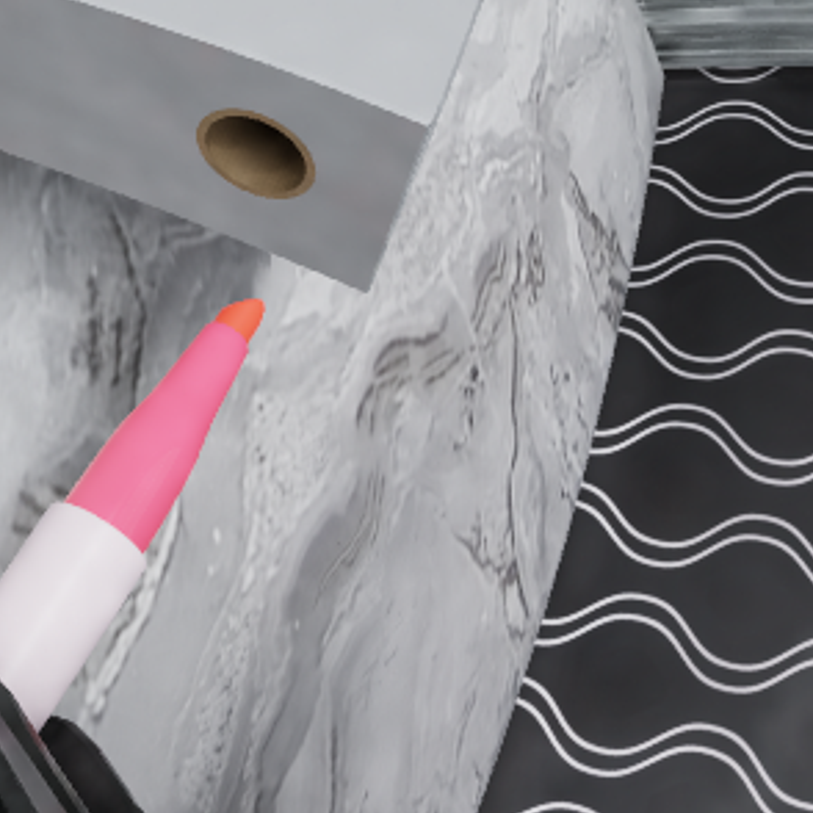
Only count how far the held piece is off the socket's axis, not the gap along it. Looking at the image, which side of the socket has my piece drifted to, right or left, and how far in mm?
Right, 5.7 mm
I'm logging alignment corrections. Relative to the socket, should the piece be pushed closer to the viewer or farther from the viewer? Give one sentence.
It should be pushed closer to the viewer.
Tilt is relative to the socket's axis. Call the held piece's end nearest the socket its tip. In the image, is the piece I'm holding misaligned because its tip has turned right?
Yes
